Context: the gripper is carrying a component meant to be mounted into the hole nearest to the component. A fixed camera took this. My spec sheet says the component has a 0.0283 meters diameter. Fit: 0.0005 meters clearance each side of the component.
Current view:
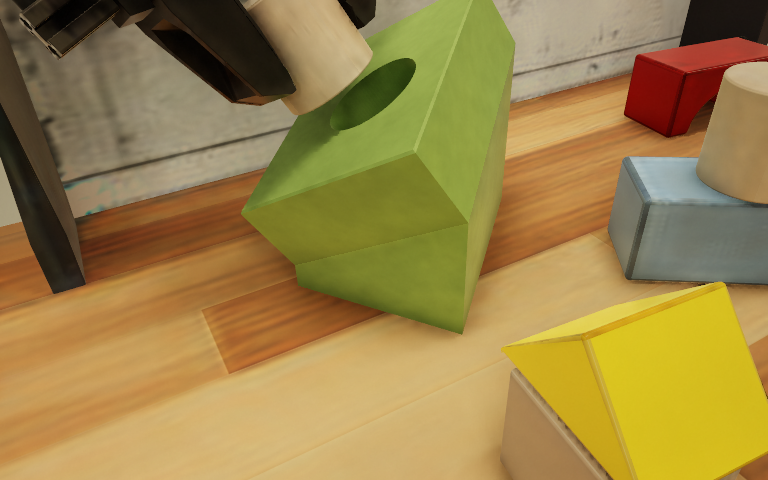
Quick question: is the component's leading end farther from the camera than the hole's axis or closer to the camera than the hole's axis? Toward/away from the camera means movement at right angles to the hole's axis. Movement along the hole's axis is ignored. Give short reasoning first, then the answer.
Leading end at (332, 83), hole at (371, 93)
Gap along the axis ≈ 7.6 mm
Pushed straight in, it lands at (348, 103)
Its miss has a component of 6.5 px farther from the camera
Scale that way ≈ 1.22 px/mm
Offset = 6.5 / 1.22 = 5.3 mm
So: farther
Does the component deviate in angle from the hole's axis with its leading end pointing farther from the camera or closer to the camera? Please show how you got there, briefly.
If it were straight, the component would be seen about 73° from end-on
It's seen about 77° from end-on
Its rear end leans 77 - 73 = 4° farther from the camera, so its leading end points closer to the camera
So: closer
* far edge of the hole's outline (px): (360, 80)
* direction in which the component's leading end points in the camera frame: [0.56, 0.68, 0.47]
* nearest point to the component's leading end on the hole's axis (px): (355, 72)
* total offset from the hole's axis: 8.8 mm
